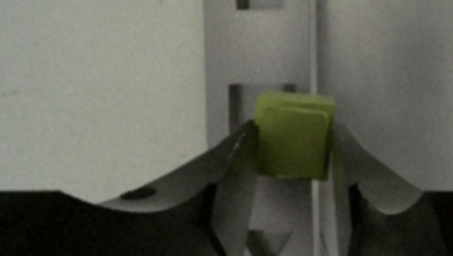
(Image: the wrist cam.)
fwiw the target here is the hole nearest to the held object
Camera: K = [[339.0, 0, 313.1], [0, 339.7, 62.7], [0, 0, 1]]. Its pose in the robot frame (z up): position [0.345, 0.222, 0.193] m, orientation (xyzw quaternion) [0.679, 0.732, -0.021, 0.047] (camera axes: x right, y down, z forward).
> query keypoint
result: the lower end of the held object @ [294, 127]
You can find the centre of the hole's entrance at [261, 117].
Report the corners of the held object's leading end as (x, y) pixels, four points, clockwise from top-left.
[263, 90], [332, 96], [325, 164], [257, 158]
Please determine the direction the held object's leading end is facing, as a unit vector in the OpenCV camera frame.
[-0.01, -0.08, 1.00]
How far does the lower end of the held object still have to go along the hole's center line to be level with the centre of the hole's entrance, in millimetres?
Hard to tell at this size: probably 4 to 22 mm. A closer look would settle it.
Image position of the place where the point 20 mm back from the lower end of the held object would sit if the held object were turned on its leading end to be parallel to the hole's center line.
[287, 138]
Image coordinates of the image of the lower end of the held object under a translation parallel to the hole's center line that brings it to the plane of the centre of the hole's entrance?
[297, 124]
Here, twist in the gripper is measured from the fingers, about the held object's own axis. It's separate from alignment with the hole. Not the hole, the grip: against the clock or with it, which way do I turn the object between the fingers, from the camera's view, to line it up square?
against
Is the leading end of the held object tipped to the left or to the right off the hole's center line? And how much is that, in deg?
left, 6 deg
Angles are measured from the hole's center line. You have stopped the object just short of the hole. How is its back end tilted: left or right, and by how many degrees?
Right, 6°
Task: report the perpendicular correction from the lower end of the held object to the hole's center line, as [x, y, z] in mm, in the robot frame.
[-1.7, -17.4, 0.0]
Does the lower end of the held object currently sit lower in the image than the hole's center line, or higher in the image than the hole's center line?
lower
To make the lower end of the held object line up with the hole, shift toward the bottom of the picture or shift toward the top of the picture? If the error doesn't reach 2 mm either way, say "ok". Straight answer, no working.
up
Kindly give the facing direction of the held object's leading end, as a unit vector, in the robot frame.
[-0.04, -0.11, -0.99]
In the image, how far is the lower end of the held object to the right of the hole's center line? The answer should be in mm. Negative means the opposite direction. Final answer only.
+17.2
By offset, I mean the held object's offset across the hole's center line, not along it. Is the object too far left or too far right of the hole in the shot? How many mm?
Right, 17.2 mm
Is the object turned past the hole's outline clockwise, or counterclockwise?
clockwise
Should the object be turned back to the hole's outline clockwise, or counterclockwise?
counterclockwise
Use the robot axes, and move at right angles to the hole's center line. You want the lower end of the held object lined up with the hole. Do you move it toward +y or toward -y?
-y
